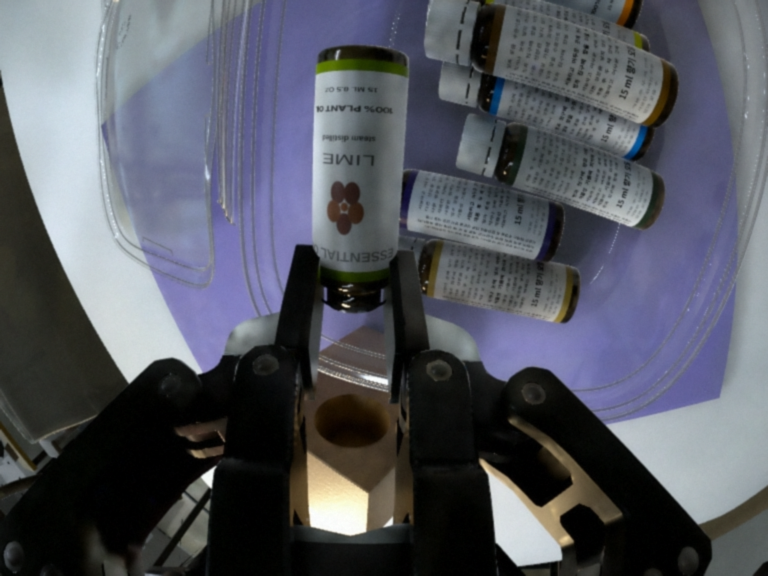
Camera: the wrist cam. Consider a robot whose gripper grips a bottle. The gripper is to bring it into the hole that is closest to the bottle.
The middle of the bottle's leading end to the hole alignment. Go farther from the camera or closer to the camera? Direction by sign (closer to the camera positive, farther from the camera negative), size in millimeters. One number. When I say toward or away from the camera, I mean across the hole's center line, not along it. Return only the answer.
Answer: 2
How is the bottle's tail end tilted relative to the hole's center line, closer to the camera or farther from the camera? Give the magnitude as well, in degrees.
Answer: farther, 2.0 degrees
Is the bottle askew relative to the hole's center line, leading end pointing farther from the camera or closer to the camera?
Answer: closer
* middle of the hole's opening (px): (352, 419)
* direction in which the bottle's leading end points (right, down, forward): [-0.05, 0.91, 0.40]
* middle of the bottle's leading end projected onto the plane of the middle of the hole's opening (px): (351, 414)
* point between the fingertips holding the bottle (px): (354, 275)
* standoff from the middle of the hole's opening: 47 mm
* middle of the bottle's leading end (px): (353, 301)
